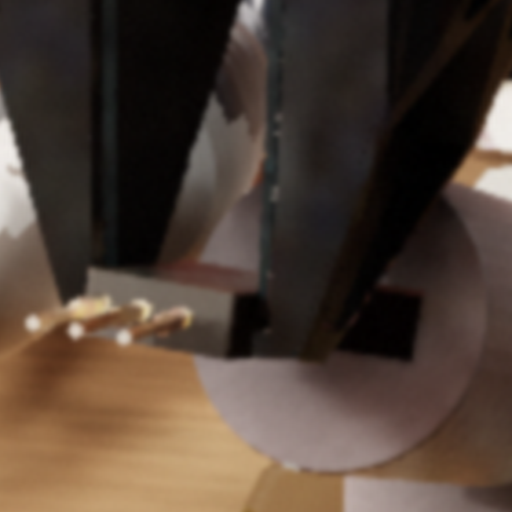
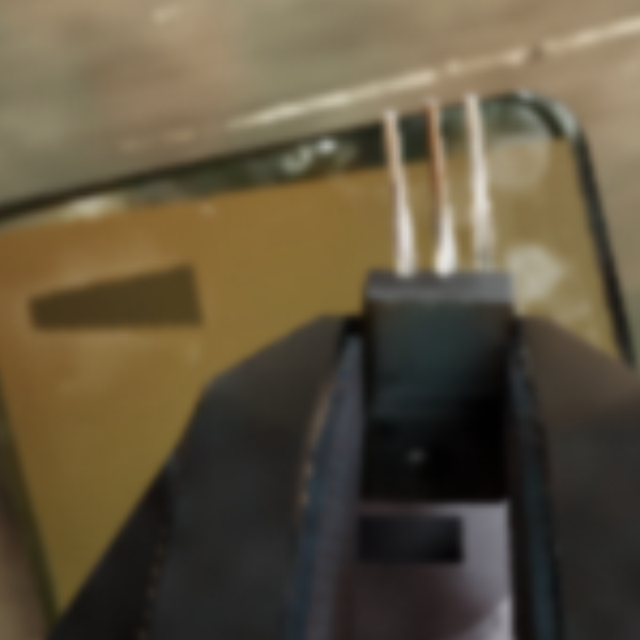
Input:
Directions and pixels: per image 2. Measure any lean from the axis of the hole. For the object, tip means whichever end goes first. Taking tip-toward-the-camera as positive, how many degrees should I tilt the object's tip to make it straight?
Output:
-6 degrees
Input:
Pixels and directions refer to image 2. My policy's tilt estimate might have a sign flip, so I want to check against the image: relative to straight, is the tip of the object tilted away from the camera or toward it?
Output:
The tip is tilted toward the camera.
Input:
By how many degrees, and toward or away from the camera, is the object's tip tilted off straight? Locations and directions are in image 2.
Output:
6 degrees, toward the camera.
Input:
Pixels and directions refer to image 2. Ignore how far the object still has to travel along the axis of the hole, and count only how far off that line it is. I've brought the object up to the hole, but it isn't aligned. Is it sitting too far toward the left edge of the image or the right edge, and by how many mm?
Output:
The right edge, 4 mm
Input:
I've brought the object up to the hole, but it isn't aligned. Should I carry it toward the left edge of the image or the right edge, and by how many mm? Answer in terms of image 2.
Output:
The left edge, 4 mm
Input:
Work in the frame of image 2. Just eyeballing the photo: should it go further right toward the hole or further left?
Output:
It should go further left.
